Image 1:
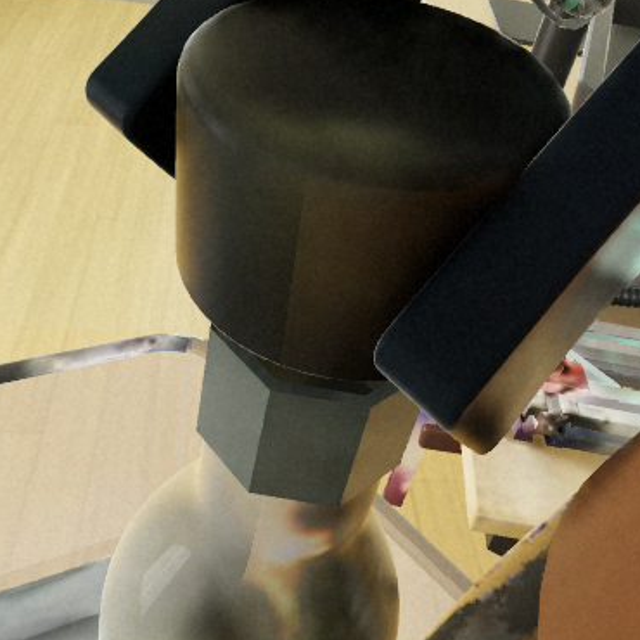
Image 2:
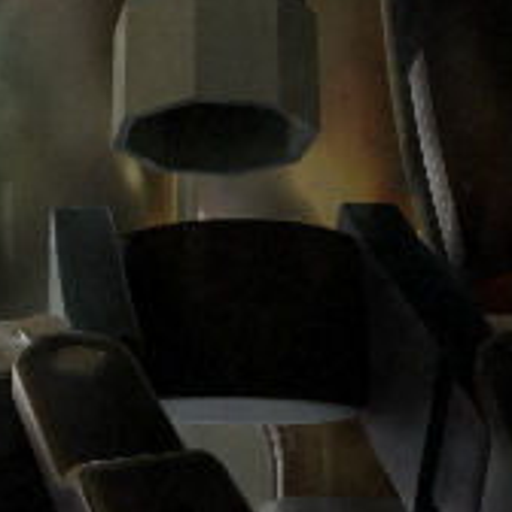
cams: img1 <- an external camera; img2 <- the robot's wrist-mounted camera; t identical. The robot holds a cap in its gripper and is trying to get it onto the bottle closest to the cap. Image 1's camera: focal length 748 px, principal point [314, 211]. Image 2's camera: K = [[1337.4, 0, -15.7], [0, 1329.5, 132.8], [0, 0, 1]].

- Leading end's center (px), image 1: [343, 253]
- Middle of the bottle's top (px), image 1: [325, 314]
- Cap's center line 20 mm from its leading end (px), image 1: [382, 64]
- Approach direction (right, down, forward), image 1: [-0.18, 0.81, 0.56]
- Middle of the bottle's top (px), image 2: [212, 141]
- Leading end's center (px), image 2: [233, 247]
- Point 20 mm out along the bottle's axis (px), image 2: [214, 297]
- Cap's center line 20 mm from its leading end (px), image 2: [237, 413]
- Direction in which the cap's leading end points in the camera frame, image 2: [0.03, -0.95, 0.30]
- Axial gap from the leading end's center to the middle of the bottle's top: 12 mm
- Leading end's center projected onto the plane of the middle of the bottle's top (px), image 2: [231, 154]
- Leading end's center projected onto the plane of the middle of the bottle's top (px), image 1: [319, 346]
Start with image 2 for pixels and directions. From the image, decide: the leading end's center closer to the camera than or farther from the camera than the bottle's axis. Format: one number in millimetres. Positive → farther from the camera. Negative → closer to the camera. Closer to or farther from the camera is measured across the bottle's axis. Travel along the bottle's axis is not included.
+4
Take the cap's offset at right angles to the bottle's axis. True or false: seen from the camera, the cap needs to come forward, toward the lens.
True
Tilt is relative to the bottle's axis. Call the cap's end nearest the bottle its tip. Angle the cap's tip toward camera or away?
away
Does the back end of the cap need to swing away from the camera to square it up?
No
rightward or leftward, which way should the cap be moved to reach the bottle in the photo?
leftward
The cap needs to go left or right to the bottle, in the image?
Left
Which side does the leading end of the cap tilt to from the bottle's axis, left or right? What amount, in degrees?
0 degrees
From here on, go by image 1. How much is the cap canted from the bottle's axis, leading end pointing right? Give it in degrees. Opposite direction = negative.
+2
